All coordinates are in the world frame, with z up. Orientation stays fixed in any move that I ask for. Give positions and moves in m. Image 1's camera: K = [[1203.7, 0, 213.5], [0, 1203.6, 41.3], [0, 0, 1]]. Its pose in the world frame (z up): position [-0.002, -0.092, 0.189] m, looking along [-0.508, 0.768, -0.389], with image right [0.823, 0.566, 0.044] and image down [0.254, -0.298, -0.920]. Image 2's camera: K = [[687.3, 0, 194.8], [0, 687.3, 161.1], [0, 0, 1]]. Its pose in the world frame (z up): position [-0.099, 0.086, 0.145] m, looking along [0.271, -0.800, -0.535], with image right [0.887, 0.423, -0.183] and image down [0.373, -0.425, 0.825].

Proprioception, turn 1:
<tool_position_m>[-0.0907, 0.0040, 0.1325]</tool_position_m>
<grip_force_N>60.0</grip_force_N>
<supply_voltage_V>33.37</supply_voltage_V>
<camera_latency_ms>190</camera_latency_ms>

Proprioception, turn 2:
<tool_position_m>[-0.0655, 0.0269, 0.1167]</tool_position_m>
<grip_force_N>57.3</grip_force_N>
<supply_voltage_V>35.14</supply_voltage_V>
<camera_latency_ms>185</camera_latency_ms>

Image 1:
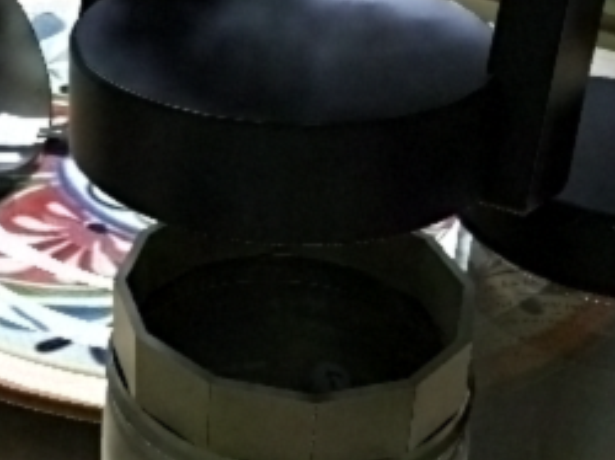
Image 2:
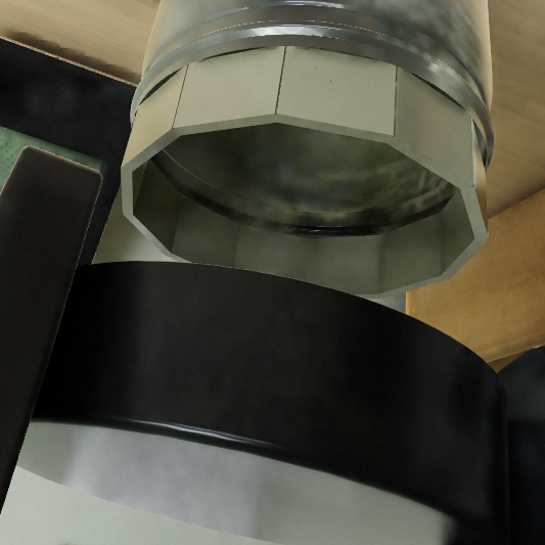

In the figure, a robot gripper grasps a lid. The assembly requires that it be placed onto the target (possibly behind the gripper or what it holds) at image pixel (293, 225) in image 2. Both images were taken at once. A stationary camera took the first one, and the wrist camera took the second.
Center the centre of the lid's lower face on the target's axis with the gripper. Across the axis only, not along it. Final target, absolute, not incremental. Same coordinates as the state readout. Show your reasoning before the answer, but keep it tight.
Now at [-0.0655, 0.0269, 0.1167]
Move by [0.0035, -0.0002, 0.0000]
x: -0.0655 + 0.0035 = -0.0620
y: 0.0269 - 0.0002 = 0.0267
z: 0.1167 + 0.0000 = 0.1167
=> [-0.0620, 0.0267, 0.1167]
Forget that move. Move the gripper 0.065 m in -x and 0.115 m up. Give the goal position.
[-0.1305, 0.0269, 0.2317]
